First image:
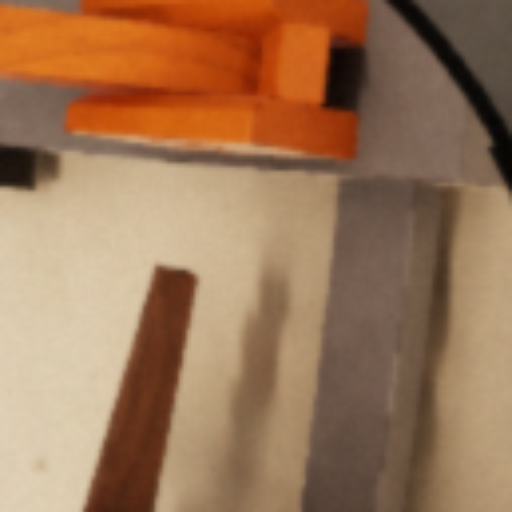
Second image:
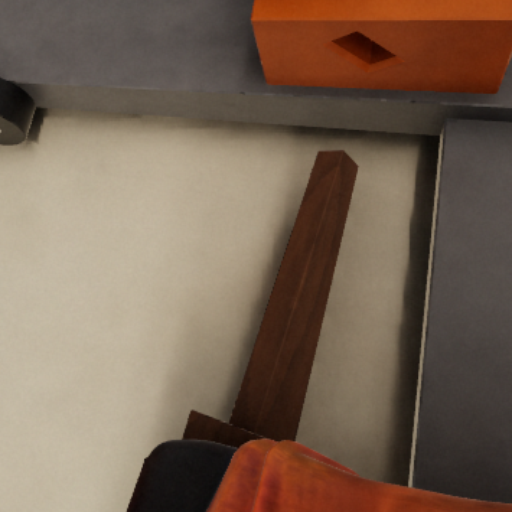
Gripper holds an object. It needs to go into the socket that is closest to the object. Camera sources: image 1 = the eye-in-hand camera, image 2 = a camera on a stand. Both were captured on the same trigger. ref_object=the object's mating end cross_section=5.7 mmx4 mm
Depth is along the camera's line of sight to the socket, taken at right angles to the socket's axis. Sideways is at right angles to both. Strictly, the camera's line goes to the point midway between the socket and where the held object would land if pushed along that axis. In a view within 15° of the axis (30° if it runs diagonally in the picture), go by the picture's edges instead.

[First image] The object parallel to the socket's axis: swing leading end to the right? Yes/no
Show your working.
Leading end at (177, 269)
30 mm back along its center line: (125, 482)
If it were straight, that would be at (157, 489)
The difference has a component of 31.9 px to the left
At about 7.59 px/mm, that's 31.9 / 7.59 = 4.2 mm
Its tail end leans asin(4.2 / 30) = 8° that way, so its leading end points to the right
Answer: no

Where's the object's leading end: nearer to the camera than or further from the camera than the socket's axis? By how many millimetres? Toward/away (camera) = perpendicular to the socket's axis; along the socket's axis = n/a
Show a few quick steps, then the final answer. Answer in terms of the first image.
The first image: leading end at (177, 269), socket at (188, 143)
The second image: leading end at (338, 157), socket at (362, 52)
Let g be the gap along the axis, d the offset away from the first image's camera, and s the offset to the right in the first image
s ≈ 0.0 mm
In the first image it looks 16.4 mm out along the axis: 1.0 g + 0.04 d = 16.4
In the second image it looks -1.5 mm across the axis (right is positive): -0.68 d + 0.73 s = -1.5
Solving: g = 16.3 mm, d = 2.2 mm
Answer: further, 2.2 mm

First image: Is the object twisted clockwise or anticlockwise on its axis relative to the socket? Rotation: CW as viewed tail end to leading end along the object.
clockwise

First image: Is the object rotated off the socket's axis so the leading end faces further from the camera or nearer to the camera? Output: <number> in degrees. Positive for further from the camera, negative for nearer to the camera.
-1
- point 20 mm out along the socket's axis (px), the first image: (174, 300)
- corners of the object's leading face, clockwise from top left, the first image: (154, 263), (189, 270), (199, 276), (163, 269)
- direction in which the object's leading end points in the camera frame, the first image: [0.23, -0.96, 0.13]
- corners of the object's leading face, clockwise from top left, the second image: (317, 149), (344, 148), (360, 165), (333, 165)
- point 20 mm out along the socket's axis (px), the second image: (347, 179)
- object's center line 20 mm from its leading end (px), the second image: (302, 288)
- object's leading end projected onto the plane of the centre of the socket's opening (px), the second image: (351, 57)
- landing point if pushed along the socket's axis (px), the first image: (188, 144)
